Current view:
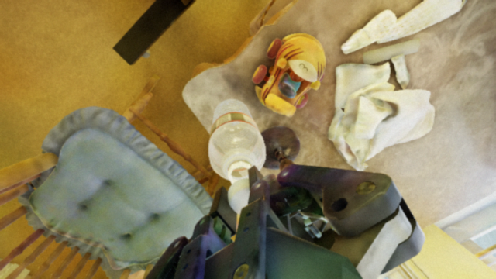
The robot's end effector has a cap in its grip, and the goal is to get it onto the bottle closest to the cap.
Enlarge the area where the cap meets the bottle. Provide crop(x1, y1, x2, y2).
crop(200, 140, 300, 240)
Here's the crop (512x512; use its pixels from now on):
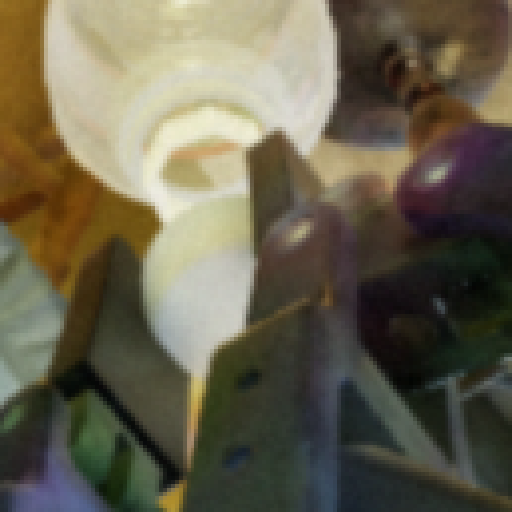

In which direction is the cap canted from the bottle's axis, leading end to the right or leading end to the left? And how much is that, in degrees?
left, 1°

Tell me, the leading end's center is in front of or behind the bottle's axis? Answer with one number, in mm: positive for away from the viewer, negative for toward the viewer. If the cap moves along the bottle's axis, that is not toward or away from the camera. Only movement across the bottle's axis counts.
3.6

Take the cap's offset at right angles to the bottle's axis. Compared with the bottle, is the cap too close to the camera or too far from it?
Too far

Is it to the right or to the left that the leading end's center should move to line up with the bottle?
left

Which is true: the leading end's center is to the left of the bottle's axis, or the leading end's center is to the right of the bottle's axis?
right

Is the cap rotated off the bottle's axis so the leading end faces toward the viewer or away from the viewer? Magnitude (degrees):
0°
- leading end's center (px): (231, 269)
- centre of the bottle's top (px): (211, 184)
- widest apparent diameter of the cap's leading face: 178 px
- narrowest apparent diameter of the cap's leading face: 143 px
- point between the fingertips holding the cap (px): (217, 239)
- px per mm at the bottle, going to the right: 5.8
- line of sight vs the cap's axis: 39°
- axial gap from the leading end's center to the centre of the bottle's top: 19.0 mm
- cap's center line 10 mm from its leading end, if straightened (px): (238, 313)
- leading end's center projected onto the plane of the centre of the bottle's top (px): (219, 200)
